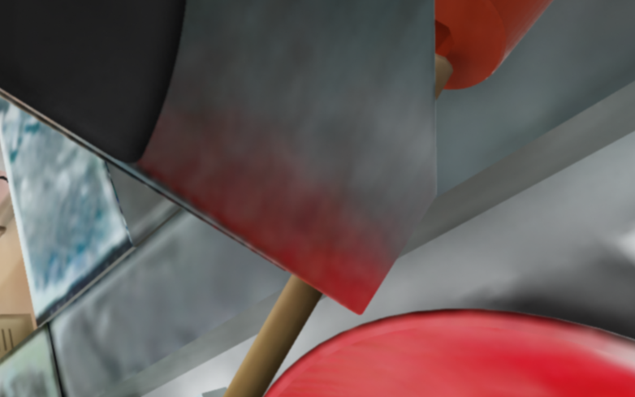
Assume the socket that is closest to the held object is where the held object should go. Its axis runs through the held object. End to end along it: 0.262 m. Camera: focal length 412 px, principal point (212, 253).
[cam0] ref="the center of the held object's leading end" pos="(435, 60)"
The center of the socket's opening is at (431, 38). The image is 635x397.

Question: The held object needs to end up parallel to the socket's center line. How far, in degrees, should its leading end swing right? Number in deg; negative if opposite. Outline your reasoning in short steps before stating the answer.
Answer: Leading end at (435, 60)
50 mm back along its center line: (283, 325)
If it were straight, that would be at (237, 299)
The difference has a component of 55.9 px right
At about 6.1 px/mm, that's 55.9 / 6.1 = 9.2 mm
Its tail end leans asin(9.2 / 50) = 11° that way, so its leading end points left
Answer: 11
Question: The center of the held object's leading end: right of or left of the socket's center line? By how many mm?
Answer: 2.9 mm right
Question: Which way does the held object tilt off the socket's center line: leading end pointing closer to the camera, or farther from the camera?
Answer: closer
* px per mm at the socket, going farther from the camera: 4.8
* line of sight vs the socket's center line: 52°
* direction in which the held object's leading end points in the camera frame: [0.47, -0.87, -0.12]
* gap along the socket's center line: 2.4 mm
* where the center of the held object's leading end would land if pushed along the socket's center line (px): (445, 48)
